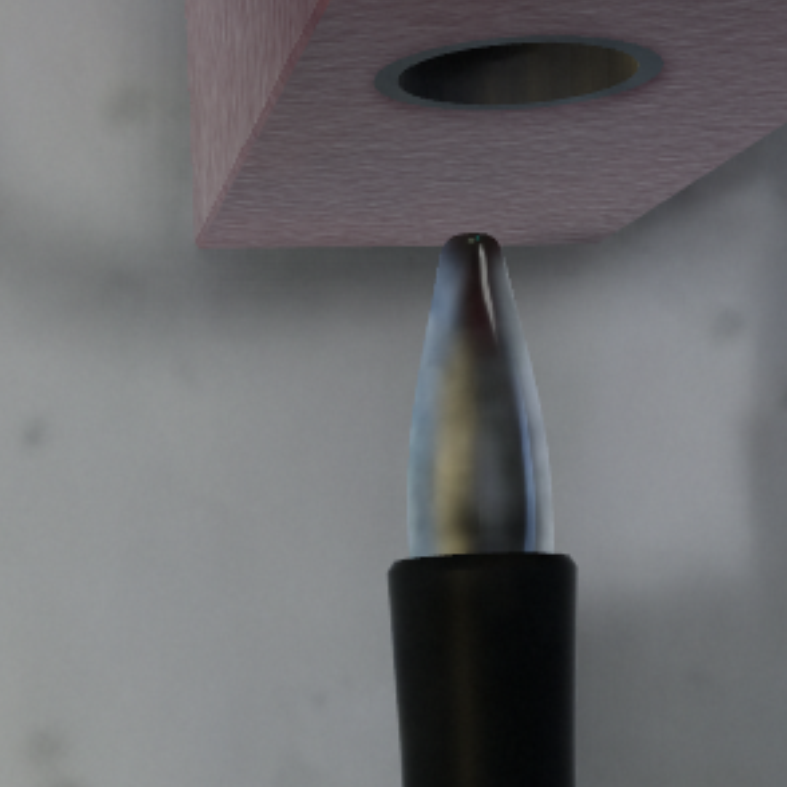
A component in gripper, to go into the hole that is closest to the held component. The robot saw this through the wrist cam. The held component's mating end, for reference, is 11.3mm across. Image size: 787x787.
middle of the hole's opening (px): [517, 75]
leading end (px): [470, 237]
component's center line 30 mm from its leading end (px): [490, 742]
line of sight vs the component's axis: 77°
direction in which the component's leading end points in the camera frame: [-0.04, -1.00, -0.01]
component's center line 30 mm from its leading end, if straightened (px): [485, 741]
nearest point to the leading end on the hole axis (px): [521, 222]
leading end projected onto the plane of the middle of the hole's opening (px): [466, 95]
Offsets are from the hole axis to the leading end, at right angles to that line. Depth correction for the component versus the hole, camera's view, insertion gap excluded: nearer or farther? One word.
nearer
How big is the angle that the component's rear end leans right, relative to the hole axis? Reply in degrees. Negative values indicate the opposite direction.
1
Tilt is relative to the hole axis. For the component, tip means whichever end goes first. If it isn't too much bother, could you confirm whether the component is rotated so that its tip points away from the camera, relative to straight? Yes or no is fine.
Yes
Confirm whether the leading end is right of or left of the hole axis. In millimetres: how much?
left, 3 mm
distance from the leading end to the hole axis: 5 mm
